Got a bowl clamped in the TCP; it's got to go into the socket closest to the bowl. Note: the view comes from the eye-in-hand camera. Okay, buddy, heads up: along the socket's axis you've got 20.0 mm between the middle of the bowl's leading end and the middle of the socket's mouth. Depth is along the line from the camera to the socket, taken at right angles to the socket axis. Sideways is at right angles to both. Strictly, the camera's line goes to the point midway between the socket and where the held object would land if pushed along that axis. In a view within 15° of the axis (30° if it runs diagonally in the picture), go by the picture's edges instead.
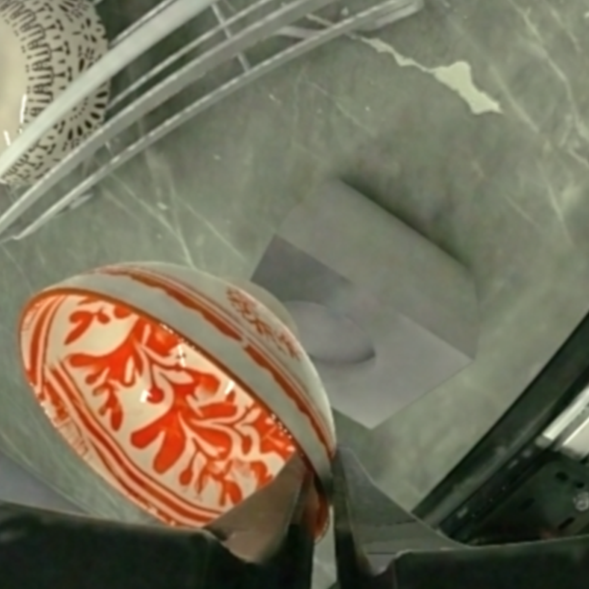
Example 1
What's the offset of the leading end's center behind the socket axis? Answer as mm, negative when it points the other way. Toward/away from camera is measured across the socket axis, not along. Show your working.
Leading end at (245, 328), socket at (317, 346)
Gap along the axis ≈ 20.0 mm
Pushed straight in, it lands at (266, 294)
Its miss has a component of 21.4 px toward the viewer
Scale that way ≈ 1.42 px/mm
Offset = 21.4 / 1.42 = 15.1 mm
Final answer: -15.1
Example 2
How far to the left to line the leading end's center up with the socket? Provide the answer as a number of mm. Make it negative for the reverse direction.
-29.4
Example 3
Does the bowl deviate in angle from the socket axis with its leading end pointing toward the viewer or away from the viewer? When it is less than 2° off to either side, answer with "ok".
away
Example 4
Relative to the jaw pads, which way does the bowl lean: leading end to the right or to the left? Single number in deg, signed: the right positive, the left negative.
19
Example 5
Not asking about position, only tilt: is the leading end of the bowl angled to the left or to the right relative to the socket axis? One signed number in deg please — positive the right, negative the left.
5
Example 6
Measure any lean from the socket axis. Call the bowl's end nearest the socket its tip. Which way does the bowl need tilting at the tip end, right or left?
Left
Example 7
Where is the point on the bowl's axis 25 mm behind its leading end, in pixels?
(212, 369)
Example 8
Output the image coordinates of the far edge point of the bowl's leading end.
(229, 363)
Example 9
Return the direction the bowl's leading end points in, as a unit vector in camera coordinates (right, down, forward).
[0.32, -0.57, 0.75]
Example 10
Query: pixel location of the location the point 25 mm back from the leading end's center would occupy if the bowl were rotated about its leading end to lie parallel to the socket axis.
(215, 378)
